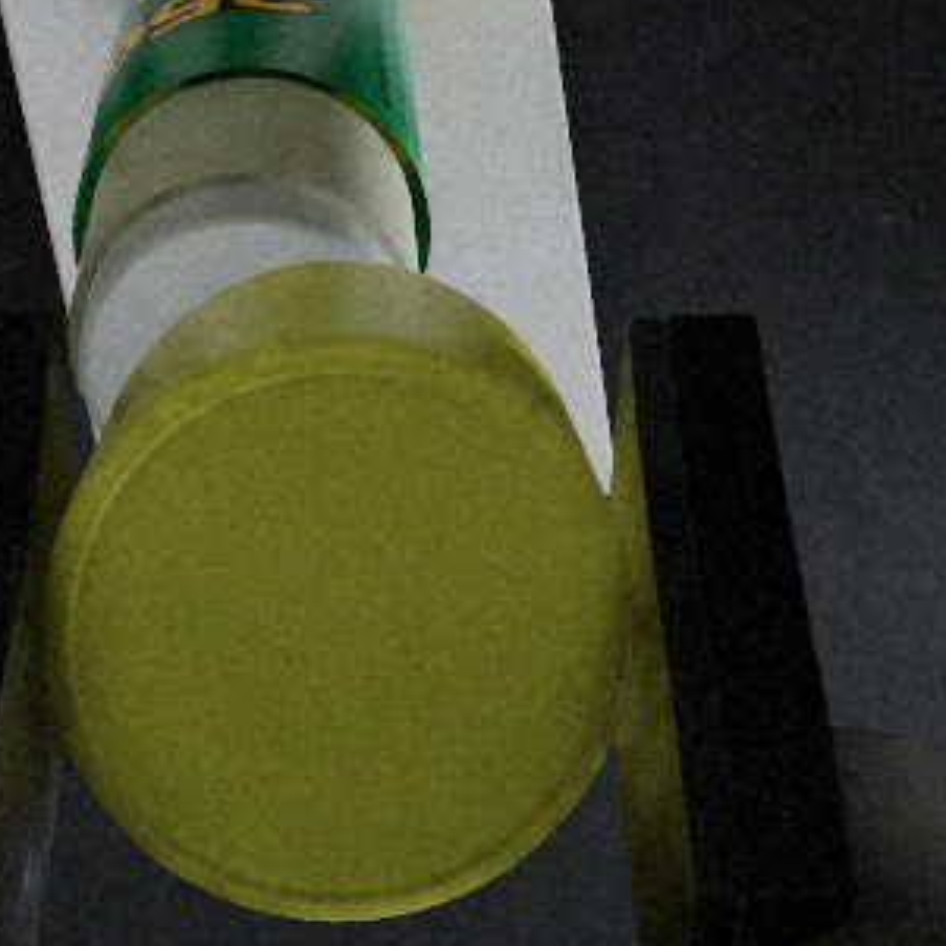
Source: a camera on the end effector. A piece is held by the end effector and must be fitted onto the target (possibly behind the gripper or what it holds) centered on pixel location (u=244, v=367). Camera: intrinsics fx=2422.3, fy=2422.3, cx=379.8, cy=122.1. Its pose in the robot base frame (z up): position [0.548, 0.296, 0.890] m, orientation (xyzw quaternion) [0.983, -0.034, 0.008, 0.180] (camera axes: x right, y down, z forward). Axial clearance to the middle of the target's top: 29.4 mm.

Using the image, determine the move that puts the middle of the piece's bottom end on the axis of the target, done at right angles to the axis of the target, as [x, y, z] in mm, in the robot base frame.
[-7.0, -4.8, 0.0]

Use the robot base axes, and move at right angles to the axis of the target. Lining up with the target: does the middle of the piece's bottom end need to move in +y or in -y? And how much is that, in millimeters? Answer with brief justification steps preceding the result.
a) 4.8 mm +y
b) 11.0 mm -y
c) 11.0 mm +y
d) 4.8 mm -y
Move right ≈ -6.5 mm, along [1.00, -0.09, 0.00]
Move away from the camera ≈ 5.4 mm, along [-0.09, -1.00, 0.00]
y: -6.5 × -0.09 + 5.4 × -1.0 = -4.8 mm
So: d

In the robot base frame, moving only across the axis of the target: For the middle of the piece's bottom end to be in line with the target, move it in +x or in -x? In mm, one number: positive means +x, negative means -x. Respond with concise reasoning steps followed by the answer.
Move right ≈ -6.5 mm, along [1.00, -0.09, 0.00]
Move away from the camera ≈ 5.4 mm, along [-0.09, -1.00, 0.00]
x: -6.5 × 1.0 + 5.4 × -0.09 = -7.0 mm
So: -7.0

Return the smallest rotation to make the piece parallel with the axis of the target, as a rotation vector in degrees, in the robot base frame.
[17, 0, 0]

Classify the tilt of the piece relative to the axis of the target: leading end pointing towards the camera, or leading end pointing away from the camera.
Away

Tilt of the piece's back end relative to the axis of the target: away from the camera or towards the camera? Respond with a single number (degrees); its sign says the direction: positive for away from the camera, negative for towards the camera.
-17

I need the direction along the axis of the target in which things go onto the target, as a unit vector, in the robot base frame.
[0.00, 0.00, -1.00]

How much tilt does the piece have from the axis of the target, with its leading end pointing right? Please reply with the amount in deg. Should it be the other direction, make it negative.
1

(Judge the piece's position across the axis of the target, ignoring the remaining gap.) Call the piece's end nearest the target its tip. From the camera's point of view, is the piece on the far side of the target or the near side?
The near side

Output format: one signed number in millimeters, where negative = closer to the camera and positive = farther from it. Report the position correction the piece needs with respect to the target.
5.4

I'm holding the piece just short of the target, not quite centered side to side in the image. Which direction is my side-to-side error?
Rightward.

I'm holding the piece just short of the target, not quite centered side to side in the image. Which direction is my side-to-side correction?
Leftward.
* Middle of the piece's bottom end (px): (339, 503)
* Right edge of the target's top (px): (414, 369)
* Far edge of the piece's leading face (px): (334, 743)
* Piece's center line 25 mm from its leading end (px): (339, 614)
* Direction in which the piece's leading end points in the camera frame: [-0.02, -0.07, 1.00]
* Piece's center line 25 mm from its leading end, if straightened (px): (345, 743)
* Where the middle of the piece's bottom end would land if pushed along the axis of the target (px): (334, 302)
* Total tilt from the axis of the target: 17 deg
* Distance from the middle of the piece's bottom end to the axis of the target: 8.4 mm
